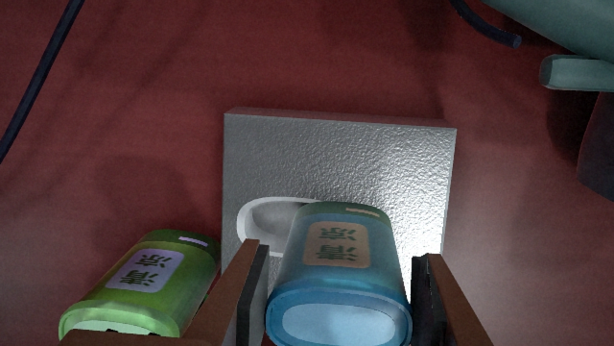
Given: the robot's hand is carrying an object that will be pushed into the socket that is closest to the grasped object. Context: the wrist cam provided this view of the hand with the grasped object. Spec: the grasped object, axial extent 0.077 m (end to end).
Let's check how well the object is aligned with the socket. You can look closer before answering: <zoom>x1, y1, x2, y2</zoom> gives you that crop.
<zoom>90, 16, 420, 346</zoom>
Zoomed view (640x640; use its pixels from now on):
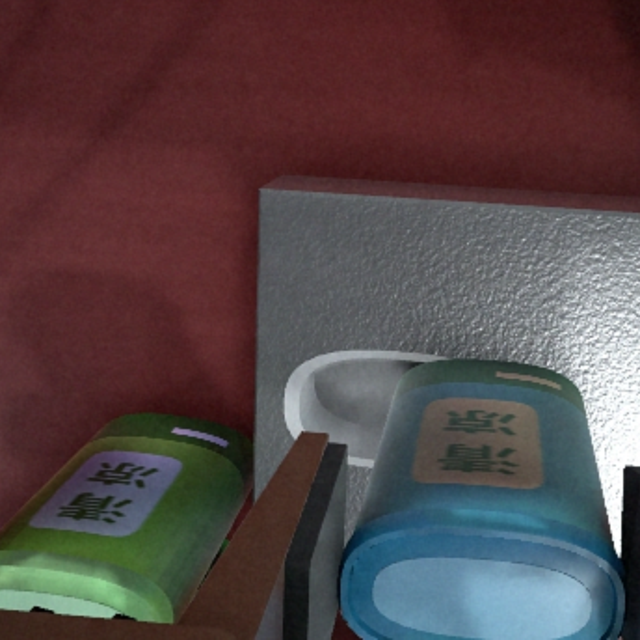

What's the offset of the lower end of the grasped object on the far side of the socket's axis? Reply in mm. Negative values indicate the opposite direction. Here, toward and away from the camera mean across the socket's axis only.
-4

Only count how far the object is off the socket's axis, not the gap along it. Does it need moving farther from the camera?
Yes.

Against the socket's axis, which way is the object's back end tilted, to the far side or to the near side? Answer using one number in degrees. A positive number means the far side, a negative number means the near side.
+1

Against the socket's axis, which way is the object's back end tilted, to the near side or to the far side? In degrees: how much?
Far side, 1 degree

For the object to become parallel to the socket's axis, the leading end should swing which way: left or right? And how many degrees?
0 degrees

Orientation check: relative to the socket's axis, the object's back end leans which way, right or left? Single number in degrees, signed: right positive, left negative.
0

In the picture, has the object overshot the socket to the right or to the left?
It has overshot to the right.

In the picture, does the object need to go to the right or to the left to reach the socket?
It needs to go to the left.

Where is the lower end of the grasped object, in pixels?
(488, 408)

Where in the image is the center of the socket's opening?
(394, 411)

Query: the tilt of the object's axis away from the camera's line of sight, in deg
20 degrees

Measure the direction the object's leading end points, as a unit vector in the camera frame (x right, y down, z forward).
[0.07, -0.25, 0.97]

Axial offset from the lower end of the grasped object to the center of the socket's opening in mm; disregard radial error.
2 mm

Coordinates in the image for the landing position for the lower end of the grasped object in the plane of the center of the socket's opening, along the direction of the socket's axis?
(488, 406)

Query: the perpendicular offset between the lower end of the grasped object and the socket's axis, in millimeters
19 mm

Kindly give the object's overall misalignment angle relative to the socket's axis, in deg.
1 degree
